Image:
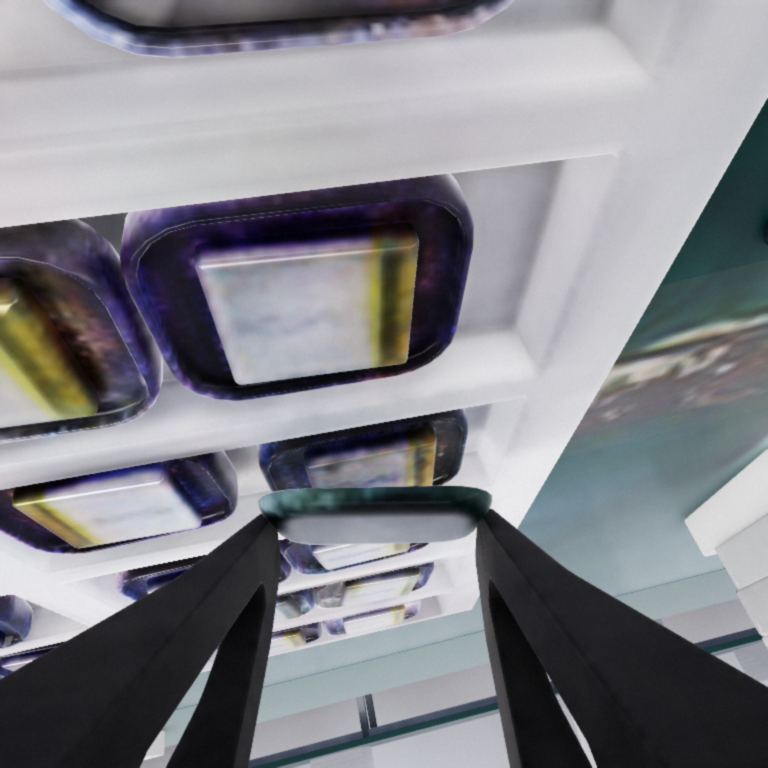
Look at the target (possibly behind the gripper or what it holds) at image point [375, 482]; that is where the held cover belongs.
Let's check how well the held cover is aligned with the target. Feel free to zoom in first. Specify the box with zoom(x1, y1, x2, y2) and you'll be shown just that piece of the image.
zoom(240, 300, 570, 630)
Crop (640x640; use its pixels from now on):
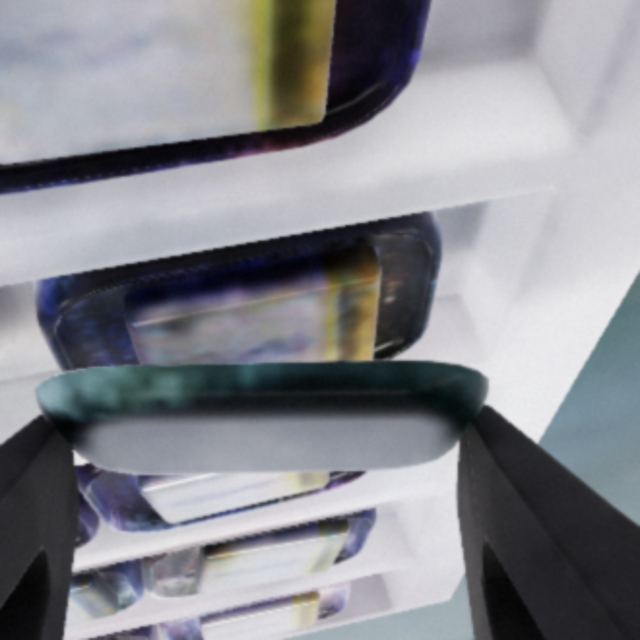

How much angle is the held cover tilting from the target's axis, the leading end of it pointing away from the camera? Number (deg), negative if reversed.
-7.7

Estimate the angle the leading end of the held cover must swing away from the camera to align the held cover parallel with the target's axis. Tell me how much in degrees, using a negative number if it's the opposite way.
7.7

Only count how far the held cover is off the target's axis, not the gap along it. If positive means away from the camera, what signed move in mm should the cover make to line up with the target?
+6.1 mm

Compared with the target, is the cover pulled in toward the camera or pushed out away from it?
Pulled in

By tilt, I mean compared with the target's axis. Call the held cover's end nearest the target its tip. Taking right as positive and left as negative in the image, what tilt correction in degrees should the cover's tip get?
-11.6°

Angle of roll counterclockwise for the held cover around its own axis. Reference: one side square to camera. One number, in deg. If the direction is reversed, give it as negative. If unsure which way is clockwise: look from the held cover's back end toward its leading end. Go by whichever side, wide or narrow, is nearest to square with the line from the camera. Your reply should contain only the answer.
1.1

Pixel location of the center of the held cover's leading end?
(264,410)

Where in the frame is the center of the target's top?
(263,353)

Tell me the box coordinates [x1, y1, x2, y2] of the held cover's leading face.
[13, 356, 507, 450]

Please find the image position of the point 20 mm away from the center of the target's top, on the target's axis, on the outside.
(300,518)

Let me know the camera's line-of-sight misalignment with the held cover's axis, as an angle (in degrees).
76.8

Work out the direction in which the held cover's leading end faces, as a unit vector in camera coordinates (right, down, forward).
[-0.02, -0.89, 0.45]

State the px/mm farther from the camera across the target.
3.5

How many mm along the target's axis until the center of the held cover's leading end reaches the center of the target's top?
9.4 mm

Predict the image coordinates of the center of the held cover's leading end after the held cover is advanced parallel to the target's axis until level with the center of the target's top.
(248,334)

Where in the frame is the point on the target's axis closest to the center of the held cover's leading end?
(279,427)
